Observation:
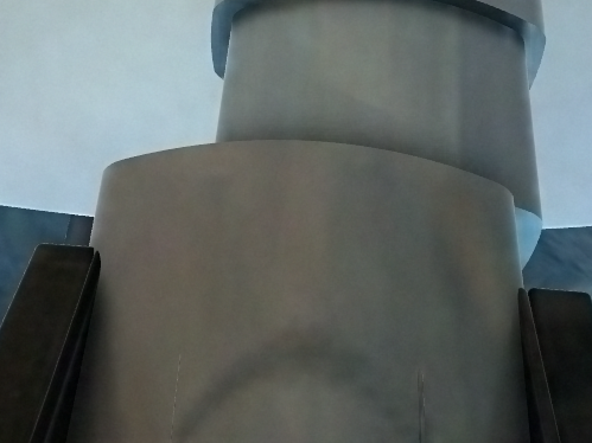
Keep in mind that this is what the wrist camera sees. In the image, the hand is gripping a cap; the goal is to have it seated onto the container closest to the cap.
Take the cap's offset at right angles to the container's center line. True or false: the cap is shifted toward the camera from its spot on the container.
True
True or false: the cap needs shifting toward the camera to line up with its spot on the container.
False
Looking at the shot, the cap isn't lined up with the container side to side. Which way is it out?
Left
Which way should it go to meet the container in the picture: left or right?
Right
